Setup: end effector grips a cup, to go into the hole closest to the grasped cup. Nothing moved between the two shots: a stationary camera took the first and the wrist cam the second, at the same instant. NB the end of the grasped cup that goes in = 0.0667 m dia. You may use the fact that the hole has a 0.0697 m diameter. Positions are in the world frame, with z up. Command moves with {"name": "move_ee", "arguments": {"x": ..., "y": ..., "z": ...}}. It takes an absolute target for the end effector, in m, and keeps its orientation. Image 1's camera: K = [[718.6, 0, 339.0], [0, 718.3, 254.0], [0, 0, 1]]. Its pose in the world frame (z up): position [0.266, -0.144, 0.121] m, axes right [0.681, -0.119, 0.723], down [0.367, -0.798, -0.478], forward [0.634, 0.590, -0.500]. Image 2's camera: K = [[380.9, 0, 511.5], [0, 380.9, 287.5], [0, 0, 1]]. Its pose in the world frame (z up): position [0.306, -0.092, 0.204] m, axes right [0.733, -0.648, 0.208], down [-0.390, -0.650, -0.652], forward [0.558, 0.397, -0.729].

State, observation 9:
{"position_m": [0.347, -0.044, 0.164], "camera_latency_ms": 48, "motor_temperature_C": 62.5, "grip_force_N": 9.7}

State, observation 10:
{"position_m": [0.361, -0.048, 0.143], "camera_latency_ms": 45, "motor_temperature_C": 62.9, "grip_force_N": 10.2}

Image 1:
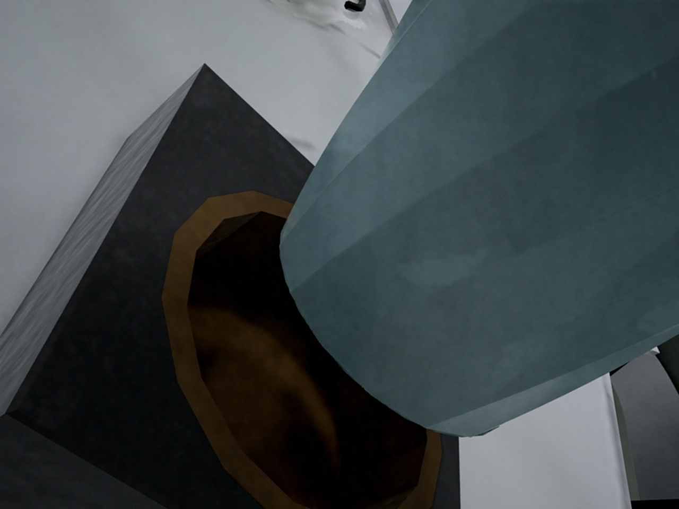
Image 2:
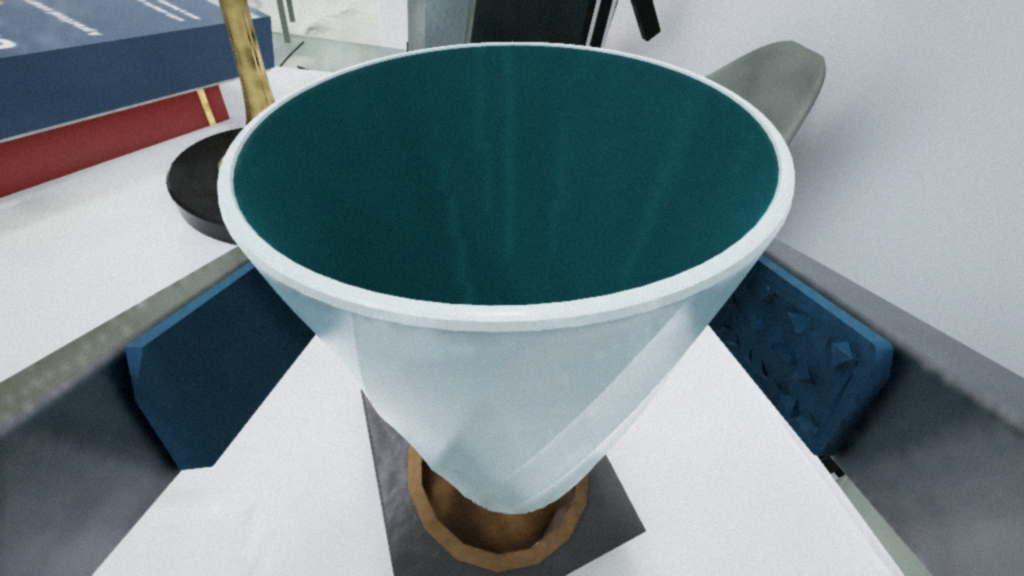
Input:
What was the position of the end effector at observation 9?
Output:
[0.347, -0.044, 0.164]

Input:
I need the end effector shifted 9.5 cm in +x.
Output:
{"name": "move_ee", "arguments": {"x": 0.456, "y": -0.048, "z": 0.143}}

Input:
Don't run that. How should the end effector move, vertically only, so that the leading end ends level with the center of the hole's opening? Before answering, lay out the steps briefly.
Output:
Now at [0.361, -0.048, 0.143]
Move by [0.000, 0.000, -0.020]
x: 0.361 + 0.000 = 0.361
y: -0.048 + 0.000 = -0.048
z: 0.143 - 0.020 = 0.123
Final answer: {"name": "move_ee", "arguments": {"x": 0.361, "y": -0.048, "z": 0.123}}

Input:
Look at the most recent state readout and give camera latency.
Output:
45 ms
